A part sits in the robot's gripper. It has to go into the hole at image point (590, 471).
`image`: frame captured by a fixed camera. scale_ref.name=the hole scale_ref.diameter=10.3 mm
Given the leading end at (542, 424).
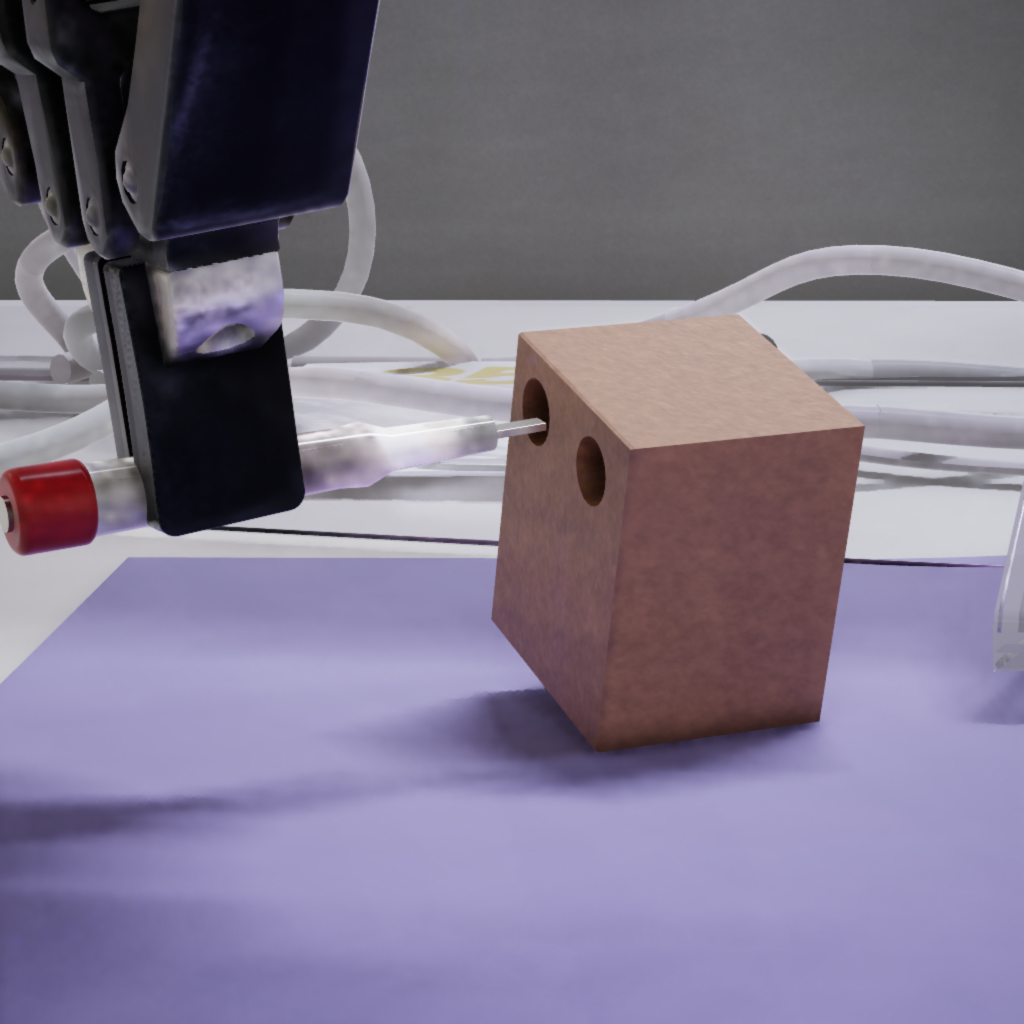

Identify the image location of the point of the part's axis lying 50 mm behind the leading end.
(220, 478)
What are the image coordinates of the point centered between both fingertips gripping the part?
(214, 512)
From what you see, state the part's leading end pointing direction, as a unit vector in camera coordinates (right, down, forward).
[0.90, -0.16, 0.41]
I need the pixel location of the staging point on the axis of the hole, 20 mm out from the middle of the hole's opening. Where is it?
(462, 484)
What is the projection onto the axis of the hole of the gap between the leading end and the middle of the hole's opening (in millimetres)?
5 mm
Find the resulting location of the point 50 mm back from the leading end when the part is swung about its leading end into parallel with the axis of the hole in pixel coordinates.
(213, 455)
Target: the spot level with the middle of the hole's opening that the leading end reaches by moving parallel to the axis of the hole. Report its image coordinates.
(572, 421)
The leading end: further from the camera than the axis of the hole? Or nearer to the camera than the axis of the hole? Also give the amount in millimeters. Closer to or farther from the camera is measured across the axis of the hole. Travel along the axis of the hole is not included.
Further, 5 mm
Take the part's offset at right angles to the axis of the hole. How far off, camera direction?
5 mm too far from the camera.
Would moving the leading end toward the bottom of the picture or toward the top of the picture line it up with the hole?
Down
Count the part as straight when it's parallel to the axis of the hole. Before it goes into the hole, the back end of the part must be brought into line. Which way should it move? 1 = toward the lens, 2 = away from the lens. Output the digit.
2
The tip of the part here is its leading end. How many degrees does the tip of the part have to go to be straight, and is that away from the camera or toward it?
2.2°, toward the camera
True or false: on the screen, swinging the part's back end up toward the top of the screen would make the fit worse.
False
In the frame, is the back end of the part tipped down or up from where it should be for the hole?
down
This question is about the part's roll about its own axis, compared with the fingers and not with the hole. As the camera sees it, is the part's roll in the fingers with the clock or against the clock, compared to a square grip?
with the clock
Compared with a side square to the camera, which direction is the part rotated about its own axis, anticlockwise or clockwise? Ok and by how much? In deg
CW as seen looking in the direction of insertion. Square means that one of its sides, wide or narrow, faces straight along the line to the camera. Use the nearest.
Clockwise, 20.4°
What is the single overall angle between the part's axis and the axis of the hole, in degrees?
4.3°
